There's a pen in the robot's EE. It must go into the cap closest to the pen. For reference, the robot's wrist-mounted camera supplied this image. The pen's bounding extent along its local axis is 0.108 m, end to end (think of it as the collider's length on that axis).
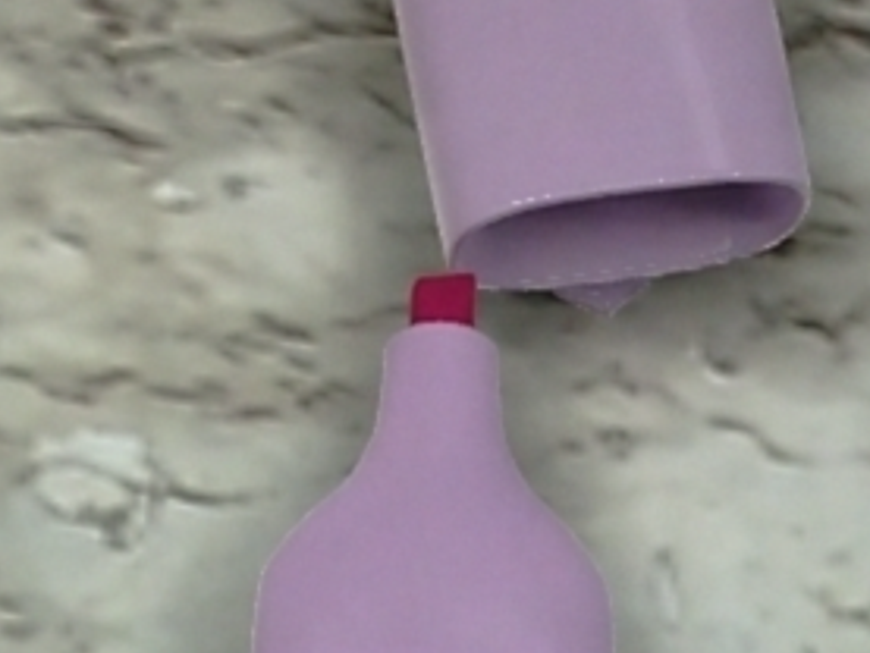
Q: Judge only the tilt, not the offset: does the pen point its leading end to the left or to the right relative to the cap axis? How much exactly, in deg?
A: 10° right
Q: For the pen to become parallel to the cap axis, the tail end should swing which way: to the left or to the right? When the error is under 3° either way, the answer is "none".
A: Right
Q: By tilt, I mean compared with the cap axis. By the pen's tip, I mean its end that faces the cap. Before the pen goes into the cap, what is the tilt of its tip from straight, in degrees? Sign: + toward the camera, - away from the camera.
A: -10°
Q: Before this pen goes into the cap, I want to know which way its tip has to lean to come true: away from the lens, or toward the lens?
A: Toward the lens
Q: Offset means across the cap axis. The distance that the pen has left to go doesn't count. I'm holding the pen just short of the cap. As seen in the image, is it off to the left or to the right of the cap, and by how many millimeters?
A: To the left, 12.2 mm
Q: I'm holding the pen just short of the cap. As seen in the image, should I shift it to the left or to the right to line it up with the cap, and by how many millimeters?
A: To the right, 12.2 mm
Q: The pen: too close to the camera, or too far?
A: Too close
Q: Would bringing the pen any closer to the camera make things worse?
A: Yes
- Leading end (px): [443, 271]
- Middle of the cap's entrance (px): [630, 236]
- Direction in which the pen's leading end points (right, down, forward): [0.01, -0.94, 0.35]
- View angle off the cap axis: 68°
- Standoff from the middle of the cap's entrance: 0.5 mm
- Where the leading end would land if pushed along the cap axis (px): [442, 264]
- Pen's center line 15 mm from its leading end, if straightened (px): [485, 493]
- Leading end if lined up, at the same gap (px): [631, 242]
